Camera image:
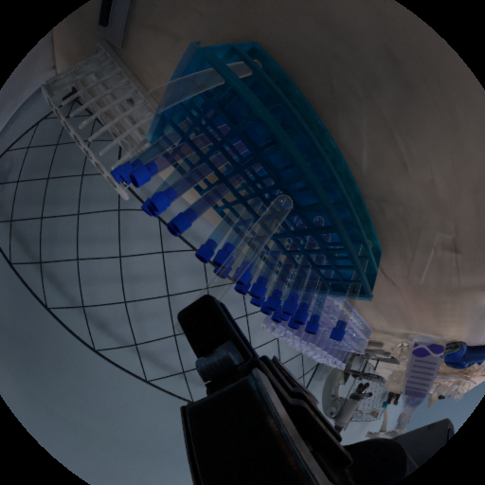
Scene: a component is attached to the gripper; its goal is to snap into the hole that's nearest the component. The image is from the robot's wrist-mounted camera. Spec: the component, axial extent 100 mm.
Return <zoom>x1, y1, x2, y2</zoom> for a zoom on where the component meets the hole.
<zoom>240, 170, 340, 270</zoom>
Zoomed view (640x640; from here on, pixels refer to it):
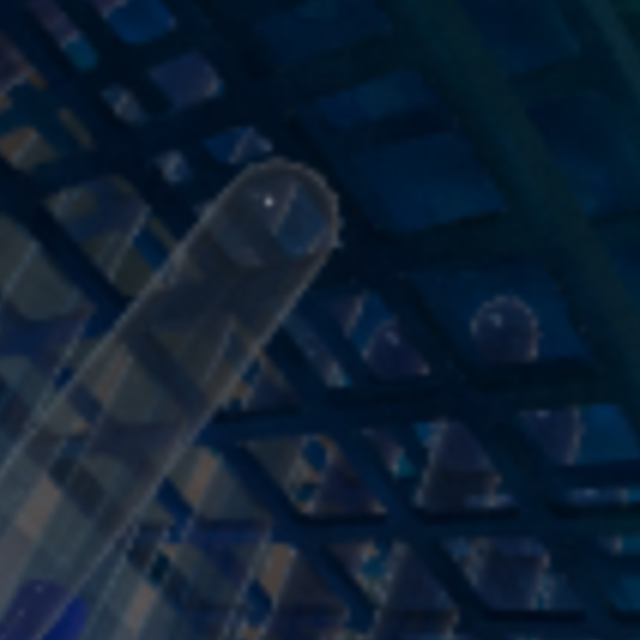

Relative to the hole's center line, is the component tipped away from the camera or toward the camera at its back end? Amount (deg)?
away, 10°

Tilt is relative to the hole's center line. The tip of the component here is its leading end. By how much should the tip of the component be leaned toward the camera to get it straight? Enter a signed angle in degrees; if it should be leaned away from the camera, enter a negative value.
-10°

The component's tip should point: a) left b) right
a

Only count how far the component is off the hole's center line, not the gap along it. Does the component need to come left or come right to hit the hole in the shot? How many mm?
Right, 6.5 mm

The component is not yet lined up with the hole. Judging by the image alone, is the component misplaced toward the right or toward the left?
Toward the left

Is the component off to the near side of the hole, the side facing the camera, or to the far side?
far

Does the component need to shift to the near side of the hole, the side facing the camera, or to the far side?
near

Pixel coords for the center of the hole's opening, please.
[395, 164]

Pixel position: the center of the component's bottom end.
[309, 180]

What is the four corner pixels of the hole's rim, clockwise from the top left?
[276, 114], [419, 66], [515, 218], [373, 249]

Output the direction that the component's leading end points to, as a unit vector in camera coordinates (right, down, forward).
[0.61, -0.76, 0.24]

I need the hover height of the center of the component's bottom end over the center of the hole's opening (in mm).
5.9 mm

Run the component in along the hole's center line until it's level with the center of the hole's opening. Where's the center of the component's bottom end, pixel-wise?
[331, 144]

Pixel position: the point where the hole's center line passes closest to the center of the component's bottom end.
[375, 201]
